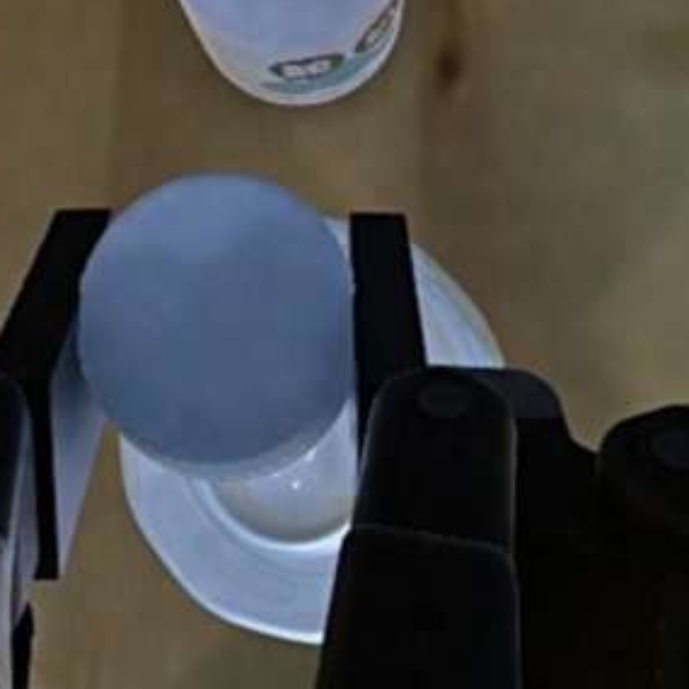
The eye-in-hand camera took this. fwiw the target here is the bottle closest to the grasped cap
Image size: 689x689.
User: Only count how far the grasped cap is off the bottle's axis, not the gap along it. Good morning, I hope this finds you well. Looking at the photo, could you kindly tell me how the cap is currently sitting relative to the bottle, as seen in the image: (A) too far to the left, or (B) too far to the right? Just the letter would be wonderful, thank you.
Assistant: A
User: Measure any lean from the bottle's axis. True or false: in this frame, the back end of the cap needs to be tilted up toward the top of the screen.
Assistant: False
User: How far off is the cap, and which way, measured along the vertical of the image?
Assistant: 11.3 mm toward the top
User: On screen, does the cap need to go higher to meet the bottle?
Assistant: No
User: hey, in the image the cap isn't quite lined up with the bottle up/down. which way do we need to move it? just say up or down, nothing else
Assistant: down
